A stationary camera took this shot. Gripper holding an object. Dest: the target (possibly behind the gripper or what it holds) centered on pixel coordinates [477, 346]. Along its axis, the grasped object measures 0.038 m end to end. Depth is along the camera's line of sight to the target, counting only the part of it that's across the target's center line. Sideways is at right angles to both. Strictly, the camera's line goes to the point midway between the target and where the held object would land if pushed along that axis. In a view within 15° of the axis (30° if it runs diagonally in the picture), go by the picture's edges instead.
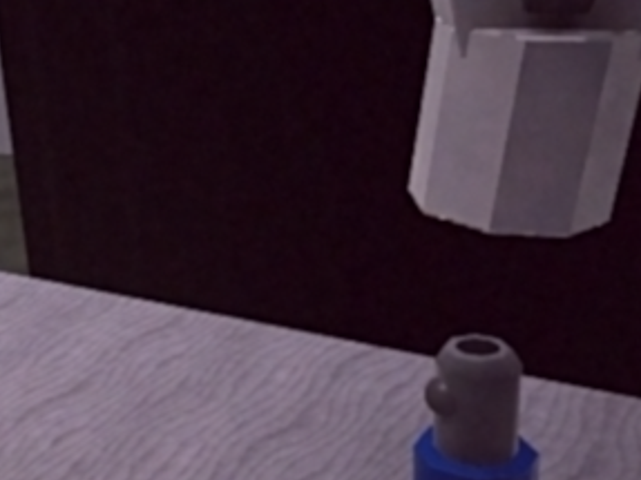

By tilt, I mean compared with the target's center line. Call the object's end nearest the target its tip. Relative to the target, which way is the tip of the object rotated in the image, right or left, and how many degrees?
Left, 7.6 degrees

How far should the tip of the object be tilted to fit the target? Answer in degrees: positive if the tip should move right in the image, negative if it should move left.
+7.6°

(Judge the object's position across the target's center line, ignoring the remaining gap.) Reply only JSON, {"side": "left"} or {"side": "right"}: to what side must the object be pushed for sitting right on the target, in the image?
{"side": "left"}

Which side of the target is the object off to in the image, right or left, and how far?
Right, 1.9 mm

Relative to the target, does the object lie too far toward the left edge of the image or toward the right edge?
It lies too far toward the right edge.

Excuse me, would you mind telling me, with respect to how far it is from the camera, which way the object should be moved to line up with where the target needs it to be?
Farther from the camera

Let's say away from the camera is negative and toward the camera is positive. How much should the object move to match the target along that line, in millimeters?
-7.1 mm
